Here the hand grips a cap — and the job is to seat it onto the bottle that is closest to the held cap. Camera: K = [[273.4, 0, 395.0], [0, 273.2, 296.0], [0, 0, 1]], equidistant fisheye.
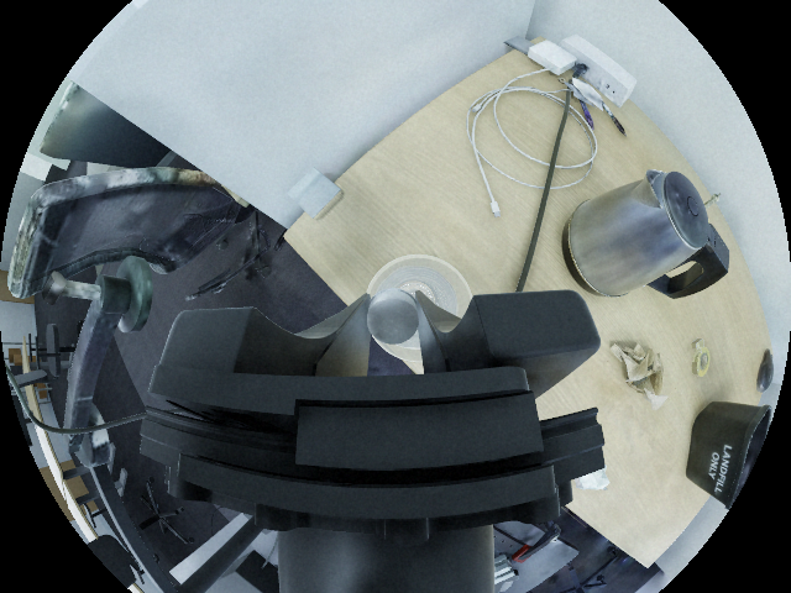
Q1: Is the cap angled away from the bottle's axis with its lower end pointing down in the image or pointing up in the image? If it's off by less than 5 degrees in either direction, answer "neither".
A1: up

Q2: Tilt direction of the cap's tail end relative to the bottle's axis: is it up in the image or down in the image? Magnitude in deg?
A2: 25 degrees down

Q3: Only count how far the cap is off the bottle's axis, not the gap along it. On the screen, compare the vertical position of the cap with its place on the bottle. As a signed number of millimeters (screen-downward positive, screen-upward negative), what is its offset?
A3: +6.2 mm

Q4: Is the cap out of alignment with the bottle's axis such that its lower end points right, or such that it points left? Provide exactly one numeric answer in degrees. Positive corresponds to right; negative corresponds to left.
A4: -5

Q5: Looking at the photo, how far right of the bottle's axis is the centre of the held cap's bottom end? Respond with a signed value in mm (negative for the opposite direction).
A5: -10.4

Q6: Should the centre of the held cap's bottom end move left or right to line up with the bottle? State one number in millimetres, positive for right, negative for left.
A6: 10.4
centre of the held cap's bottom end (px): x=393, y=312
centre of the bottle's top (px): x=413, y=302
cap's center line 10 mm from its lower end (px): x=392, y=320
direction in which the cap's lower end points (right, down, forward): [0.02, -0.35, 0.94]
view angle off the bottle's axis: 5 degrees

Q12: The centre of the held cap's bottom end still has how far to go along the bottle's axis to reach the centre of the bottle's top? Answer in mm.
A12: Hard to tell when looking along the axis: roughly 4 to 21 mm. A side view would settle it.
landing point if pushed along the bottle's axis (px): x=395, y=313
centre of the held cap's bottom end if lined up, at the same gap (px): x=412, y=301
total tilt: 26 degrees
